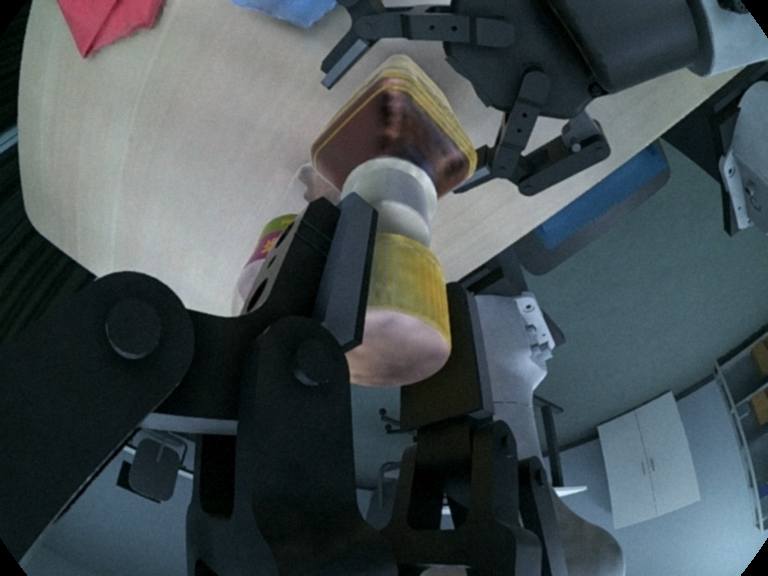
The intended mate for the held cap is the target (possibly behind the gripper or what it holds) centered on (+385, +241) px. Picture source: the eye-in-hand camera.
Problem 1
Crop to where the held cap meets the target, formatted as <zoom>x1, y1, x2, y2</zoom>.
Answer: <zoom>260, 170, 530, 440</zoom>
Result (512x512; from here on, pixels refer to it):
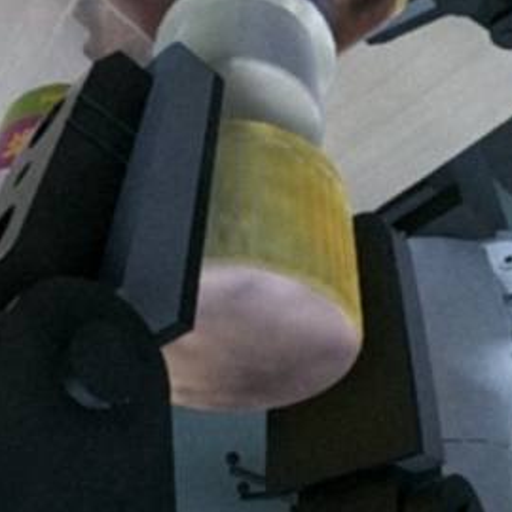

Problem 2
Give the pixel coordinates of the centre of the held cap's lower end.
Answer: [231, 213]

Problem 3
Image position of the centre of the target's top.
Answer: [237, 134]

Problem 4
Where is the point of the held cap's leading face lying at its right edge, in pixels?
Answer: [347, 223]

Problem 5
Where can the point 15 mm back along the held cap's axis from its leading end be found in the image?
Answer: [225, 302]

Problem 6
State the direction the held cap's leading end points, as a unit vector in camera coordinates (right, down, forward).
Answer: [0.04, -0.72, 0.70]

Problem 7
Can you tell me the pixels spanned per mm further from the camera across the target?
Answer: 5.4

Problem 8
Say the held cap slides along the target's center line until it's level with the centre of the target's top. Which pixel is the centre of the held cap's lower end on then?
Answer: [236, 155]

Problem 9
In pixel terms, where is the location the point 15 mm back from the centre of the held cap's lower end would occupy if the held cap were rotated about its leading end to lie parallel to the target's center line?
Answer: [223, 303]

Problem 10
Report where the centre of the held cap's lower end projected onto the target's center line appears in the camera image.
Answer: [232, 192]

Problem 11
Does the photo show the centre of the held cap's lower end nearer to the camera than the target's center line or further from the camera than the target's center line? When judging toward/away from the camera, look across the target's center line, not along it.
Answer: further

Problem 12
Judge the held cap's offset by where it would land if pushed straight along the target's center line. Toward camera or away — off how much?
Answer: 4.0 mm away from the camera.

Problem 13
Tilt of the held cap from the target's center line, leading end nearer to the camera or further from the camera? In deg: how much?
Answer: 0°

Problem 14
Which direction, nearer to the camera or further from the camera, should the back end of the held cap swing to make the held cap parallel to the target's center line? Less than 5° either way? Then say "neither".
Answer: neither

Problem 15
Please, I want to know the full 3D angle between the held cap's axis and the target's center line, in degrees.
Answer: 1
